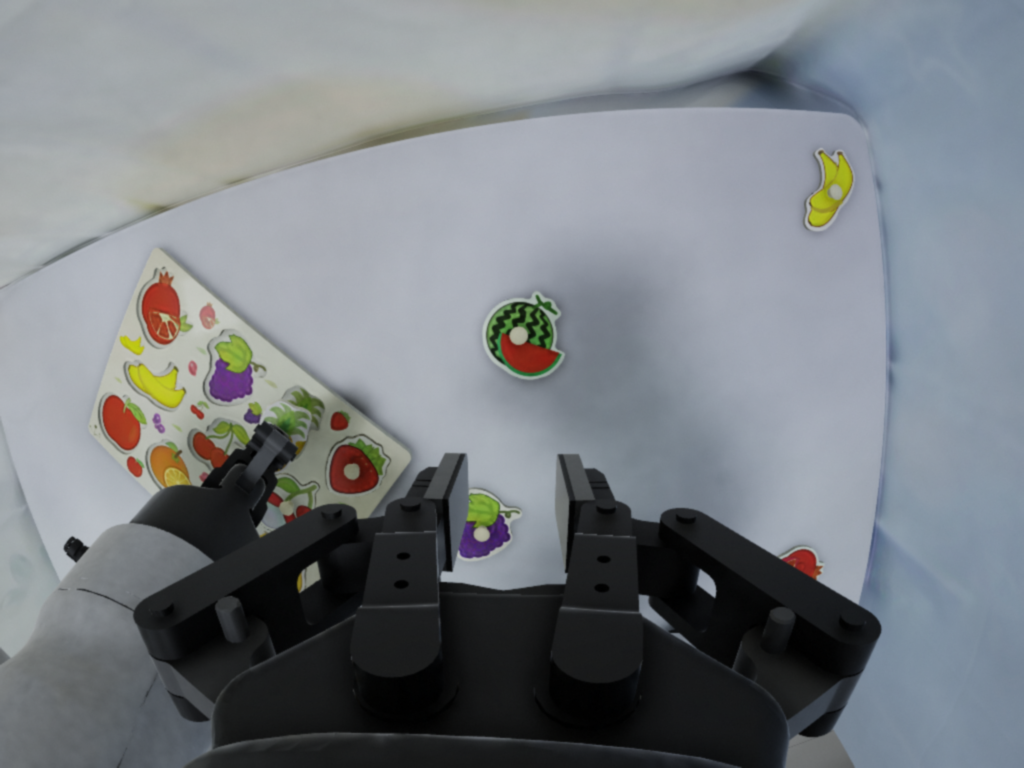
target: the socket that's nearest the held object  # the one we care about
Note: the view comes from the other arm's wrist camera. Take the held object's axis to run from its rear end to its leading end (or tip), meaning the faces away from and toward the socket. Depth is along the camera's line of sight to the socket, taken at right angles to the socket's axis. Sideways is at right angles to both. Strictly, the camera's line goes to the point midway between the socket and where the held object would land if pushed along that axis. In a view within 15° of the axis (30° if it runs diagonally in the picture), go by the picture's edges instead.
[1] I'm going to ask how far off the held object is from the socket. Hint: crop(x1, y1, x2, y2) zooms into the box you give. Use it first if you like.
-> crop(220, 340, 380, 500)
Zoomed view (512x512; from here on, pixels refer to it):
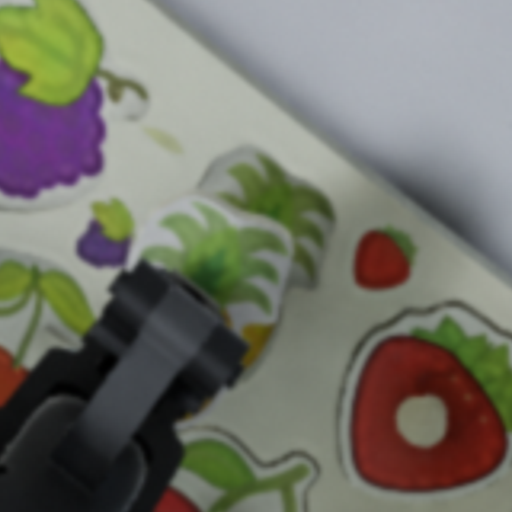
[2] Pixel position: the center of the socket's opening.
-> (231, 273)
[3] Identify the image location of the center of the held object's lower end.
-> (186, 314)
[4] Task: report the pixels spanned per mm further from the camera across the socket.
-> 3.3
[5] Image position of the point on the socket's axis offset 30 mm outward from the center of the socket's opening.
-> (178, 310)
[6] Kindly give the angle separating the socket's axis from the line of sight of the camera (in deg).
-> 31
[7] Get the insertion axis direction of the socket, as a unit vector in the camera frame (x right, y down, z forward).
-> [0.02, -0.22, 0.98]
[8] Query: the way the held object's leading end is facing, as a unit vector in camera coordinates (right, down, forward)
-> [-0.28, -0.45, 0.85]
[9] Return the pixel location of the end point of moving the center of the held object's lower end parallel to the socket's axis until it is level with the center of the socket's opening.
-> (237, 277)
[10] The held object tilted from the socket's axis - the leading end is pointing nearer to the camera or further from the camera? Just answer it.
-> further
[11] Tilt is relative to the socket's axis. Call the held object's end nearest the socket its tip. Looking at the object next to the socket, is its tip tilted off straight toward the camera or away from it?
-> Its tip is tilted off away from the camera.
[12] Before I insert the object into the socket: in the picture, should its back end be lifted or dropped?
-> Lifted
